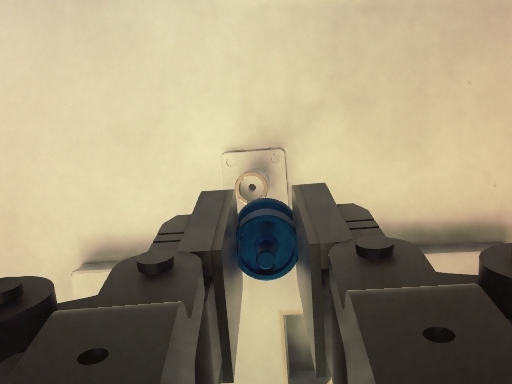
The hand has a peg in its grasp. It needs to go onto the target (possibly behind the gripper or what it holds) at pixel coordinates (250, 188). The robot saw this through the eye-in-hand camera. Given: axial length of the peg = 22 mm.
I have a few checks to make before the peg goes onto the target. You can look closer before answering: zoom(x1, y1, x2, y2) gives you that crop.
zoom(190, 120, 340, 270)
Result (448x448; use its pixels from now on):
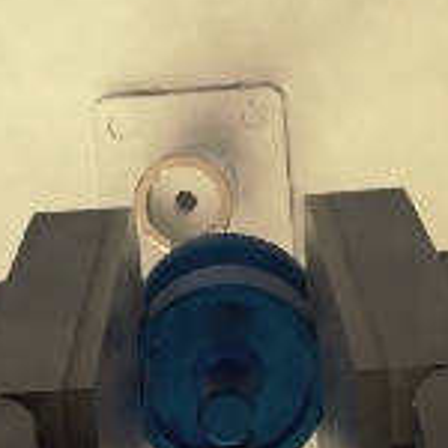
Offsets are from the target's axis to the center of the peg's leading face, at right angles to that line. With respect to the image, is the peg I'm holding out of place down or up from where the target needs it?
down
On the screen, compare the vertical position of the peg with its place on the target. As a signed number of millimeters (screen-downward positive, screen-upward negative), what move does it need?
-7.5 mm
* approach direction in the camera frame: [0.08, -0.09, 0.99]
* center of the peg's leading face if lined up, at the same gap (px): (166, 219)
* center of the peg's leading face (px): (229, 321)
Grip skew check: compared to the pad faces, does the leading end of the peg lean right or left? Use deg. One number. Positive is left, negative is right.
-1
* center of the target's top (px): (182, 204)
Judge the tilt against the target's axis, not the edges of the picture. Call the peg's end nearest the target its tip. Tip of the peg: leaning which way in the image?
Left
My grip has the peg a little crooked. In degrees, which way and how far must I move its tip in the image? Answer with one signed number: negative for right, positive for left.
-4°
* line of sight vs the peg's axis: 16 degrees
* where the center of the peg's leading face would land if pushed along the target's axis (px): (238, 297)
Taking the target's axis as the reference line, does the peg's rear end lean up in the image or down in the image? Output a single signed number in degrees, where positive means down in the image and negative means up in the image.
7
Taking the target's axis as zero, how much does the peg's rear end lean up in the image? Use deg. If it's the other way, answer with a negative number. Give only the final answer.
-7
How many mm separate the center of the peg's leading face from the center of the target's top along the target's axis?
Can't tell exactly from nearly end-on: probably 2 to 17 mm. A side view would settle it.
